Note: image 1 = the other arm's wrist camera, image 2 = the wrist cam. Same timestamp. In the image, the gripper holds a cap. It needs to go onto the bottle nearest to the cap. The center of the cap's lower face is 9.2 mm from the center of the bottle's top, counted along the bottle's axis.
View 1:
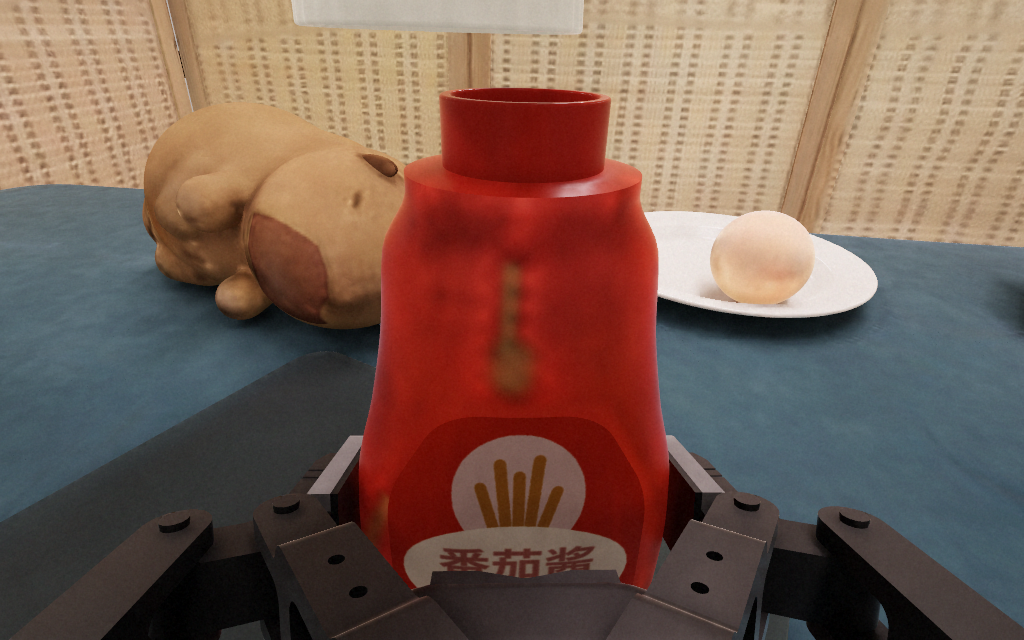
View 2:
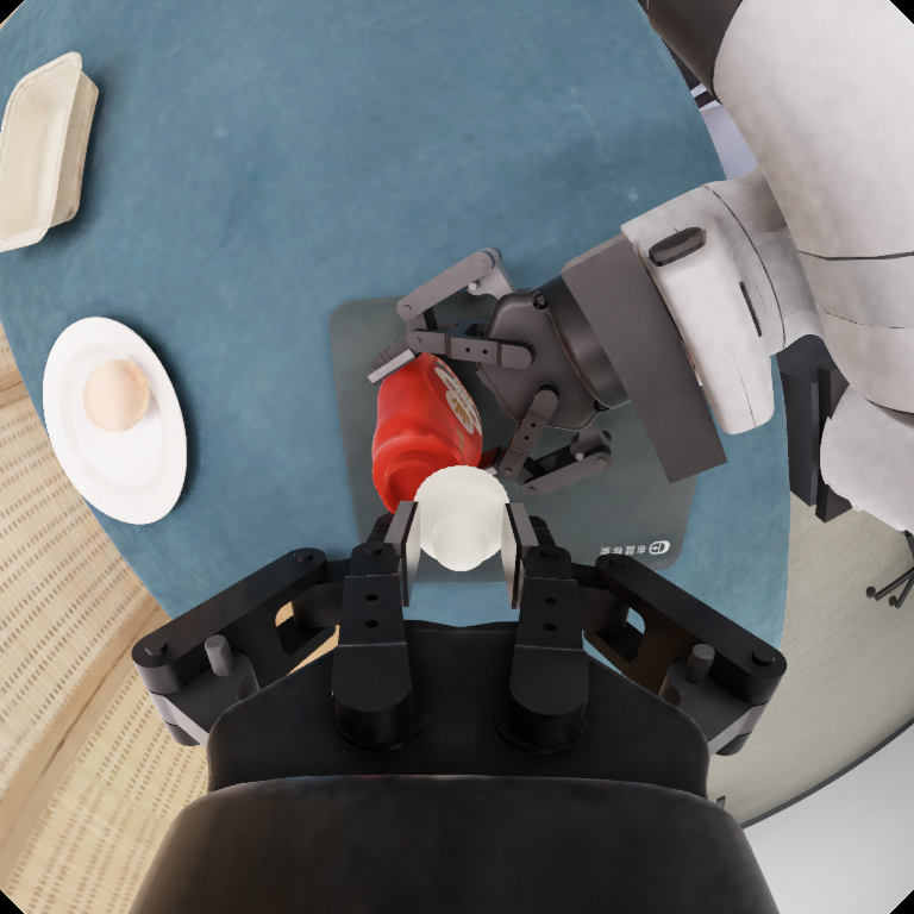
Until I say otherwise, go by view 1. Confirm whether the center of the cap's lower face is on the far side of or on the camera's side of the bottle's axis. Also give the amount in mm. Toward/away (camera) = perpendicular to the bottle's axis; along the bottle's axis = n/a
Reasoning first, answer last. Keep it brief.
View 1: leading end at (443, 30), bottle at (524, 94)
View 2: leading end at (461, 509), bottle at (415, 493)
Let g be the gap along the axis, d the offset away from view 1's camera, and s the offset to the right in view 1
s ≈ -12.7 mm
In view 1 it looks 7.9 mm out along the axis: 1.0 g + 0.08 d + 0.01 s = 7.9
In view 2 it looks 19.3 mm across the axis (right is positive): -0.67 d - 0.75 s = 19.3
Solving: g = 9.2 mm, d = -14.6 mm
Answer: 14.6 mm to the camera's side
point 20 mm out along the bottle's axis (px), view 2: (410, 518)
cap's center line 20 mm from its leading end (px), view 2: (460, 536)
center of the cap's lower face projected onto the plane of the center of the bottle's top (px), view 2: (461, 498)
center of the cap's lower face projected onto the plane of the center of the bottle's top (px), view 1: (445, 101)
